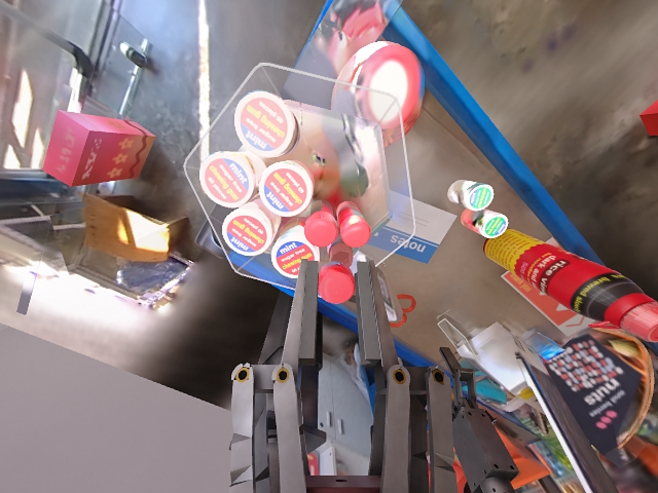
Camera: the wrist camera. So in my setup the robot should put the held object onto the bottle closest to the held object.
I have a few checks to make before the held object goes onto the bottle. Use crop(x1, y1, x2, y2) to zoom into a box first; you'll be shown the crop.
crop(290, 240, 400, 350)
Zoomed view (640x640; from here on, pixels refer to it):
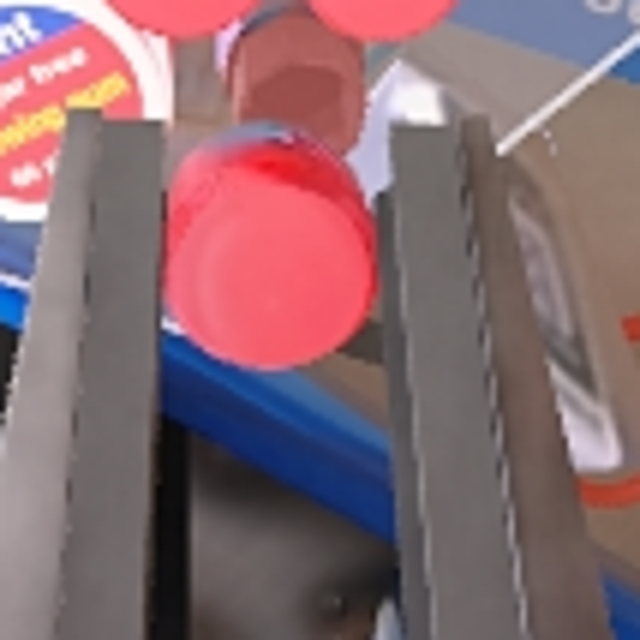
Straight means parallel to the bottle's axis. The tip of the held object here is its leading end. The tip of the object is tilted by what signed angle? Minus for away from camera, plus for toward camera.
-10°
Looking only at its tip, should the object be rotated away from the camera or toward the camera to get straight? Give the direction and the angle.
Toward the camera, 10°
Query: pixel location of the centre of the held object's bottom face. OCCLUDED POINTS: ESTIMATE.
(264, 217)
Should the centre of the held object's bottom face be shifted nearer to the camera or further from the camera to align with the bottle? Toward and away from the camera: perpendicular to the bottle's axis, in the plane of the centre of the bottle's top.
further
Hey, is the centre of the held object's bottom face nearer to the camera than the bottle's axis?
yes
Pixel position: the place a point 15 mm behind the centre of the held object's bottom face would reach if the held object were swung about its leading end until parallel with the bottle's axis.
(271, 280)
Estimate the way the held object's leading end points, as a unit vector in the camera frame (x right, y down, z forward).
[-0.01, -0.24, 0.97]
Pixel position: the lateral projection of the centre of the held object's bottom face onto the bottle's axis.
(326, 249)
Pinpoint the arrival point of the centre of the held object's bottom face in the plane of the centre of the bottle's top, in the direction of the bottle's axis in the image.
(251, 87)
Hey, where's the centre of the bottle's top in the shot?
(302, 115)
